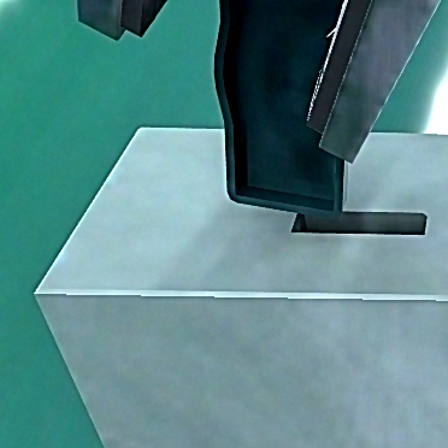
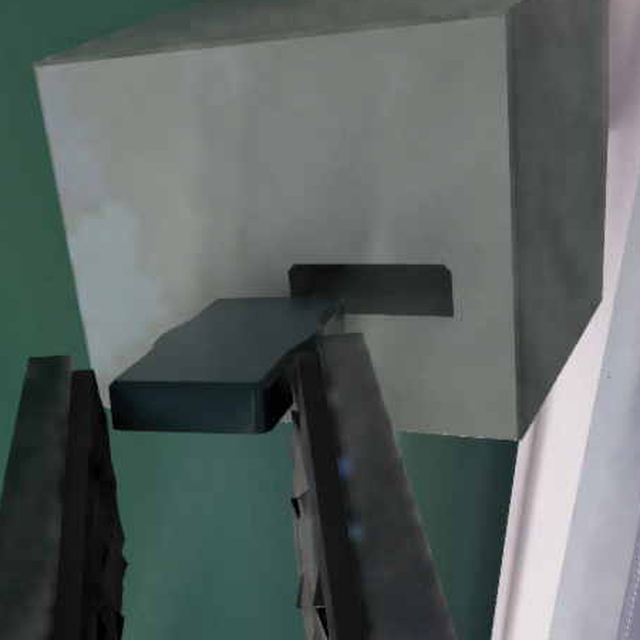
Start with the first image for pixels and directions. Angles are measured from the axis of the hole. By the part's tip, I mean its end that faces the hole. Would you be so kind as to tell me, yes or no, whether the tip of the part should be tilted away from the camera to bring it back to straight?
Yes
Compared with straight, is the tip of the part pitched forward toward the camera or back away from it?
The tip is pitched forward toward the camera.
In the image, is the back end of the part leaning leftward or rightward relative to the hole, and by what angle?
Rightward, 11°
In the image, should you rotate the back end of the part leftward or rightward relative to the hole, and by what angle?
Leftward, 11°
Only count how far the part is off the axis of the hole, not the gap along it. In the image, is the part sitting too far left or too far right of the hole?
Left
